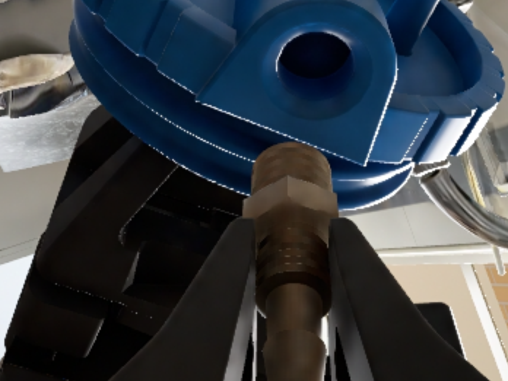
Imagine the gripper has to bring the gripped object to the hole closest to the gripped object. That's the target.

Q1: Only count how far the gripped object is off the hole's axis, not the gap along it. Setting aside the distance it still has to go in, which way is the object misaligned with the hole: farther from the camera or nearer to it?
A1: Farther

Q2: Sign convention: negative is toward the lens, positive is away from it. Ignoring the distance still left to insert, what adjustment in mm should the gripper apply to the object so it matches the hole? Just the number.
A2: -13.5

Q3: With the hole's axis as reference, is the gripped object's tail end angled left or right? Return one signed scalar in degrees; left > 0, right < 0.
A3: +1

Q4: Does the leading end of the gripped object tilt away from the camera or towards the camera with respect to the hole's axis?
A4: Towards

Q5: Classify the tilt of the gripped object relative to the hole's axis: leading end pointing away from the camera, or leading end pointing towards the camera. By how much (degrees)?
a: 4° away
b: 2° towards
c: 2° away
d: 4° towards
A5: b
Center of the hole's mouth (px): (316, 72)
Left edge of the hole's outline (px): (266, 76)
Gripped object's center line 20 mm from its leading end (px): (292, 255)
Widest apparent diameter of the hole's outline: 100 px
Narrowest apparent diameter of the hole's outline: 87 px
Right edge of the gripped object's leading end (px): (330, 169)
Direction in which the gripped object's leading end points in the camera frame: [0.02, -0.48, 0.88]
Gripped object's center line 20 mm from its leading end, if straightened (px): (294, 252)
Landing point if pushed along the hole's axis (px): (289, 140)
